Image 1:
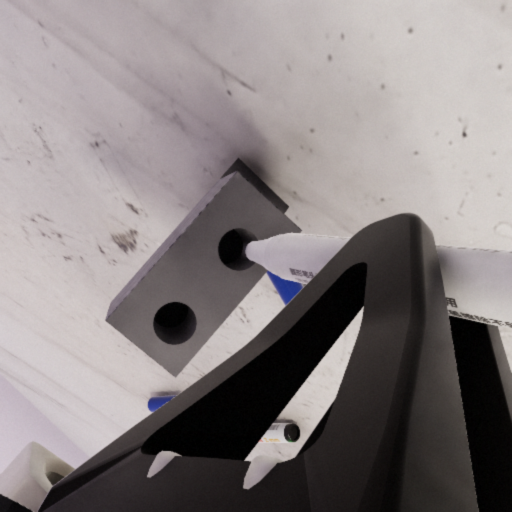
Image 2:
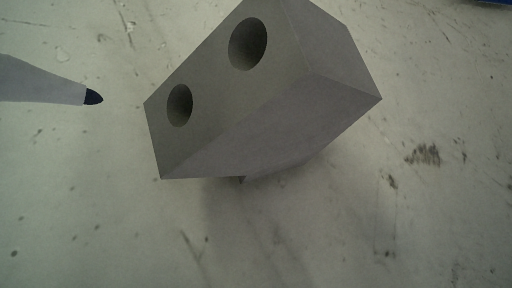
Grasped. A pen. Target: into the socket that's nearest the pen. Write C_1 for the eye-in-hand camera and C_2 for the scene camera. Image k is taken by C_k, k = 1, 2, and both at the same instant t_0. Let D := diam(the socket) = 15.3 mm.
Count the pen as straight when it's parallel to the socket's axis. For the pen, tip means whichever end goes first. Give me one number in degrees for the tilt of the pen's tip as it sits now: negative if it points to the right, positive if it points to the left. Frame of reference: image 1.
+15.9°
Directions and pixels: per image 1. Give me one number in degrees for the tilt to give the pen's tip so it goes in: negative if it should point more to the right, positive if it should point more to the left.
-15.9°
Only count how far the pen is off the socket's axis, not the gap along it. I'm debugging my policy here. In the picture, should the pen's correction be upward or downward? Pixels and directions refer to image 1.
Downward
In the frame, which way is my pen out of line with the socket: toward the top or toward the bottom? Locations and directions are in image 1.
top
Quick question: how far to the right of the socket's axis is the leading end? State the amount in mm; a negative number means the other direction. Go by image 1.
-2.3
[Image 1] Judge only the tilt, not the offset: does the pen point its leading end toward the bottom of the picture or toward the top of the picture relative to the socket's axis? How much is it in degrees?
1.4 degrees up
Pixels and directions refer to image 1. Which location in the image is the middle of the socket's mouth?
[239, 249]
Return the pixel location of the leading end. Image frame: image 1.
[246, 249]
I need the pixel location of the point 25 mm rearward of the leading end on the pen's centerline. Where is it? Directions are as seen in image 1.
[286, 255]
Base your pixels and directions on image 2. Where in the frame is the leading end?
[103, 100]
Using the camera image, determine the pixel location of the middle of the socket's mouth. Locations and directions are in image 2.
[179, 105]
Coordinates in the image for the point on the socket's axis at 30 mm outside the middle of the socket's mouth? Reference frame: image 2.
[89, 92]
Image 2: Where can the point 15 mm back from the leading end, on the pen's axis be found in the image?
[41, 86]
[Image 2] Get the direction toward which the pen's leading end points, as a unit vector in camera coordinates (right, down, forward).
[0.81, 0.16, 0.56]
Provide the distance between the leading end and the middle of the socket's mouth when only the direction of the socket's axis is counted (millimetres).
26.7
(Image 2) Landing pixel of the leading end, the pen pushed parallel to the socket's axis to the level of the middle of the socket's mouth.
[181, 111]
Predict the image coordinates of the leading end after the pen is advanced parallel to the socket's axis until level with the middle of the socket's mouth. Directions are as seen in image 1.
[232, 246]
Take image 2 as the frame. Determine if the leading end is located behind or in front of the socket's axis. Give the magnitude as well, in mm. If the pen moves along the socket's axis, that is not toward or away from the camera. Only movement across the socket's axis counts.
2.0 mm in front
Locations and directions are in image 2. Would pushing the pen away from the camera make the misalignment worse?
No
